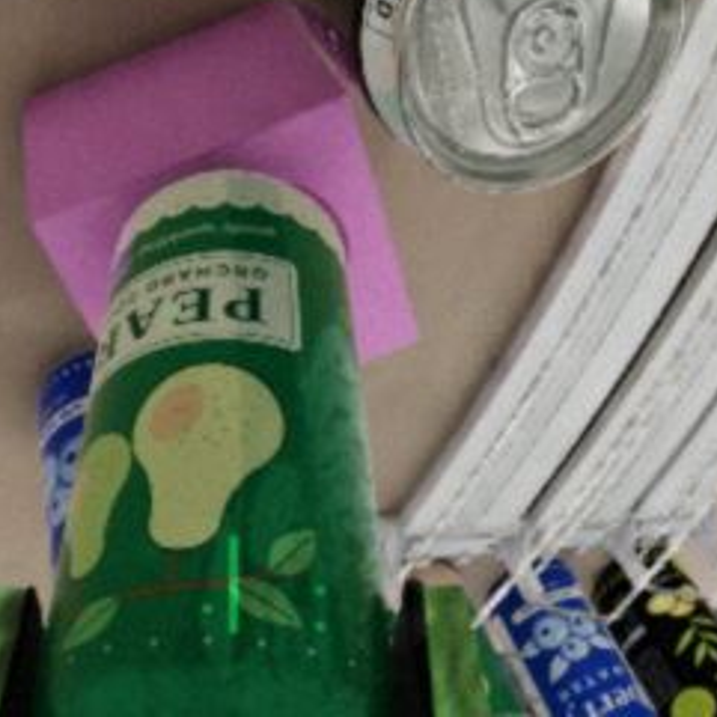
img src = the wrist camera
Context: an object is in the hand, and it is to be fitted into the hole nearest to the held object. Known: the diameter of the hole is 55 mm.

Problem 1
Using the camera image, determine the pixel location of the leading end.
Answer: [230, 251]

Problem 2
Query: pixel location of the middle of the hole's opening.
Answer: [246, 272]

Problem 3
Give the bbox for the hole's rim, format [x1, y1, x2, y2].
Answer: [139, 181, 349, 353]

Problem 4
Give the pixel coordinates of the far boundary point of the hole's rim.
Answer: [274, 344]

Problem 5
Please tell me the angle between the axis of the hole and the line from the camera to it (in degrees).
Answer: 40 degrees

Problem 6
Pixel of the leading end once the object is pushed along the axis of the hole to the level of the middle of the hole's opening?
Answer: [219, 223]

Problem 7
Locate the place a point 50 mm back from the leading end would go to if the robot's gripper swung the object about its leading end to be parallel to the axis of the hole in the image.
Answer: [287, 398]

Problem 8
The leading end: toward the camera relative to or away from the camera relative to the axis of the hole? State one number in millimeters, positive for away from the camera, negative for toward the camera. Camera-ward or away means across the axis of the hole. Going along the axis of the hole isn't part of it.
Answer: -18

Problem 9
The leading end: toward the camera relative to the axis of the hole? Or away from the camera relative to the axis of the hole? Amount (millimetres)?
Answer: toward, 18 mm

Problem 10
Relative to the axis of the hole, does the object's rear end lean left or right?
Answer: left

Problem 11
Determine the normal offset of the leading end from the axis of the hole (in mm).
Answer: 18 mm

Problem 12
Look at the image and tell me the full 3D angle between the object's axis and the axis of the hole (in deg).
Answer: 14 degrees
